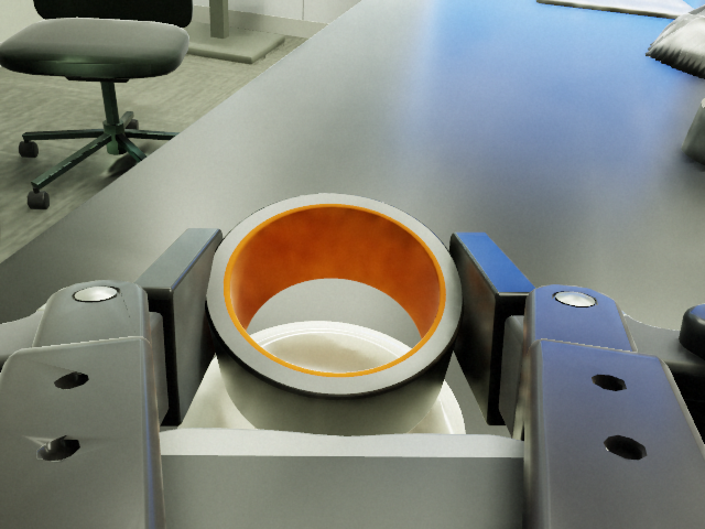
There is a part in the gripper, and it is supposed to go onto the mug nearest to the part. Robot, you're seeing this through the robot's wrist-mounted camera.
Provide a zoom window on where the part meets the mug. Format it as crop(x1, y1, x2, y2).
crop(120, 89, 560, 529)
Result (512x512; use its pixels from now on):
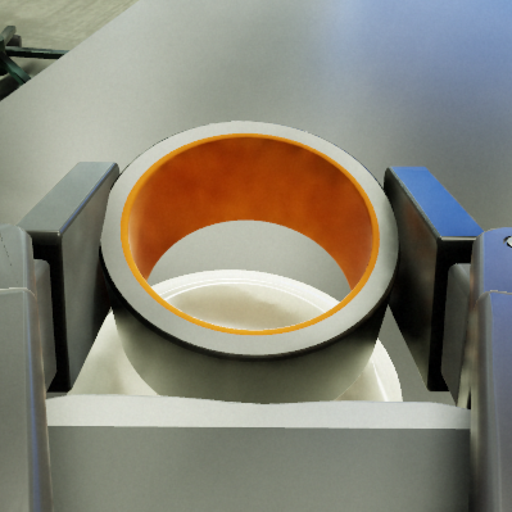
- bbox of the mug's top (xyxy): [82, 269, 388, 508]
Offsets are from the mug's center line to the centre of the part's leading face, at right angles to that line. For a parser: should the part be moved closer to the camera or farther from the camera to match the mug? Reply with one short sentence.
It should be moved closer to the camera.
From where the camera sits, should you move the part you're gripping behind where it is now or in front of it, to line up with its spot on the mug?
In front
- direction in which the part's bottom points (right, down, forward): [-0.08, 0.65, 0.76]
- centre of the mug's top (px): (239, 367)
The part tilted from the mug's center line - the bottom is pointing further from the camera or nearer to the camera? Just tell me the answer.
further
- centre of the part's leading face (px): (248, 302)
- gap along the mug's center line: 9.2 mm
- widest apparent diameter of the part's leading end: 264 px
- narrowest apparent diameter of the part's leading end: 223 px
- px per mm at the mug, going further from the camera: 4.3
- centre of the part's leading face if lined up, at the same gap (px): (242, 330)
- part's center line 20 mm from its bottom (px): (255, 234)
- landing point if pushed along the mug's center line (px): (245, 339)
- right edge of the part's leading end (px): (378, 313)
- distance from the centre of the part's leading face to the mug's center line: 7.2 mm
